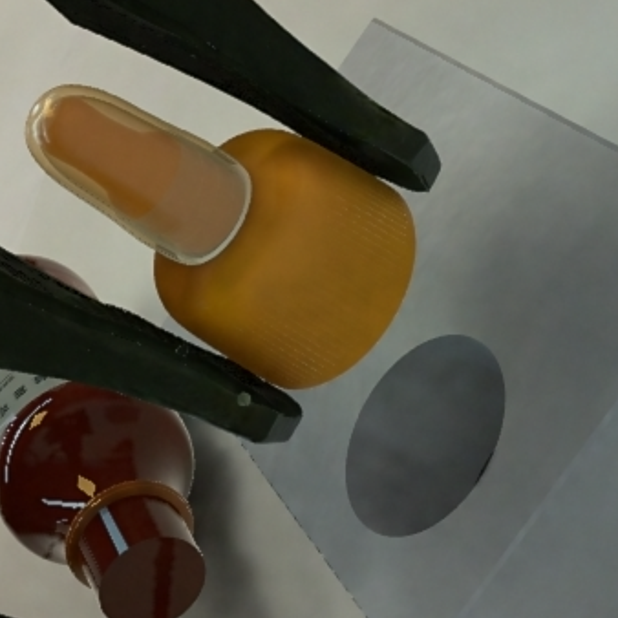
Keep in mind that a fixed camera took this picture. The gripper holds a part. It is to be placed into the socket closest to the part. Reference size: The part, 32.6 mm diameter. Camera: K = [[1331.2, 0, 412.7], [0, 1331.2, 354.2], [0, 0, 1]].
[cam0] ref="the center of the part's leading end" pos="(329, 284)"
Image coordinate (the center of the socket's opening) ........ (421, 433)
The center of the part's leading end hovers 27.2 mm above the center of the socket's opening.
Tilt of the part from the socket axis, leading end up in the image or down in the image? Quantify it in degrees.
0.1 degrees up
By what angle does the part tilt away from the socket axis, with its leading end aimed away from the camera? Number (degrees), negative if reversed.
5.1
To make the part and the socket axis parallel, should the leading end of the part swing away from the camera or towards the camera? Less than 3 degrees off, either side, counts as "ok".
towards
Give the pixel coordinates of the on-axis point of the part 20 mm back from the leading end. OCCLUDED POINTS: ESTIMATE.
(227, 221)
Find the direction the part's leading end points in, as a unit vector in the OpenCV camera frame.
[0.64, 0.38, 0.67]
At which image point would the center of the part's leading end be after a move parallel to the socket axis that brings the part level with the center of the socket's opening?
(456, 362)
